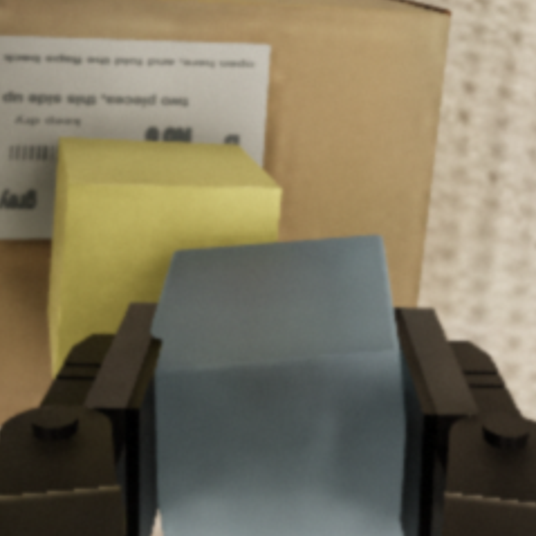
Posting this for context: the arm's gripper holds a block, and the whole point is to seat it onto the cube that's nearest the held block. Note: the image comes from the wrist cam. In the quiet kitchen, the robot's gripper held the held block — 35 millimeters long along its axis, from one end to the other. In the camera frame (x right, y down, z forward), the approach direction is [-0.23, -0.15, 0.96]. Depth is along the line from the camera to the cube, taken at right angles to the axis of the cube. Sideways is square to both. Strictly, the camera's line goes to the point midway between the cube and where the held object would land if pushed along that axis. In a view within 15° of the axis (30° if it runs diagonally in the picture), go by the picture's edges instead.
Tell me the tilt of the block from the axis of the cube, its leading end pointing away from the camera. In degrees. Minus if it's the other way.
-1

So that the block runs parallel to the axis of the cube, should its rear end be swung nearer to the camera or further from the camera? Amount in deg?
Nearer, 1 deg

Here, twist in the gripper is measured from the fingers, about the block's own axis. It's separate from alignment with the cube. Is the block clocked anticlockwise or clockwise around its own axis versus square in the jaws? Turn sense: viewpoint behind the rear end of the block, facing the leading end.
Anticlockwise

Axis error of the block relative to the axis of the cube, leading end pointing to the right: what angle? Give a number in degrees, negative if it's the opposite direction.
17

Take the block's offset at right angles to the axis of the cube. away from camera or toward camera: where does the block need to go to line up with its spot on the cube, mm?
toward camera, 13.9 mm

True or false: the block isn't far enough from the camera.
False

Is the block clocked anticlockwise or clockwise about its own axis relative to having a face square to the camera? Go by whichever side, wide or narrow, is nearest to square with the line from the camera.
Anticlockwise

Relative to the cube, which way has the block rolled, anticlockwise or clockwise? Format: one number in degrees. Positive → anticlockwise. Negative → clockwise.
12

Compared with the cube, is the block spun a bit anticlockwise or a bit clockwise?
anticlockwise

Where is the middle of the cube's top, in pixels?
(169, 288)

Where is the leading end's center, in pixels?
(287, 335)

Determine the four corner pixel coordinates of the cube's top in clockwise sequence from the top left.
(66, 181), (283, 187), (264, 388), (52, 392)

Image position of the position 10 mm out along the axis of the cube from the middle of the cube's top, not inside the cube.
(177, 311)

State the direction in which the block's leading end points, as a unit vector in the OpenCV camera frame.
[0.03, -0.28, 0.96]

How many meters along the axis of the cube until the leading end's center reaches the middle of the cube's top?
0.0065 m

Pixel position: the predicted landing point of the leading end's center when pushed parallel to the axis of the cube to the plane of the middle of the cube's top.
(278, 320)

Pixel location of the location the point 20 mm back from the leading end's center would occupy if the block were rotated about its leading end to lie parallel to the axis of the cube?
(319, 390)
